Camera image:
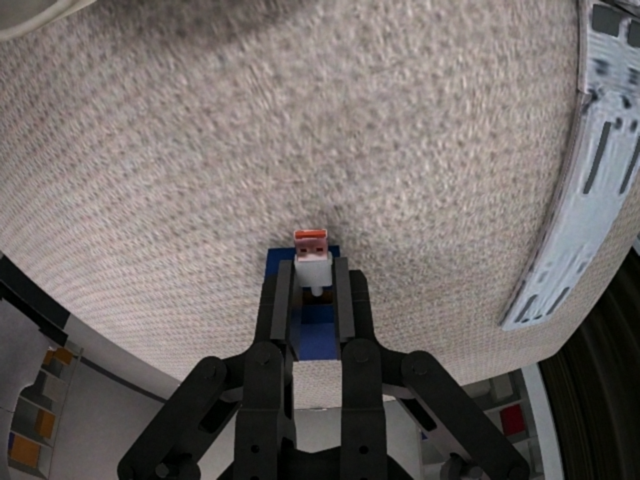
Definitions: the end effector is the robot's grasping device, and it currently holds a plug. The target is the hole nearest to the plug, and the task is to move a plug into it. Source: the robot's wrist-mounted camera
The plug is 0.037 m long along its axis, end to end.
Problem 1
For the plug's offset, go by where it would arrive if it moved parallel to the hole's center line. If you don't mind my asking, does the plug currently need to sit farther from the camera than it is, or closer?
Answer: farther
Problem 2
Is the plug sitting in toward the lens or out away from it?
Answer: in
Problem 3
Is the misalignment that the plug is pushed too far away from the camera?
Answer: No
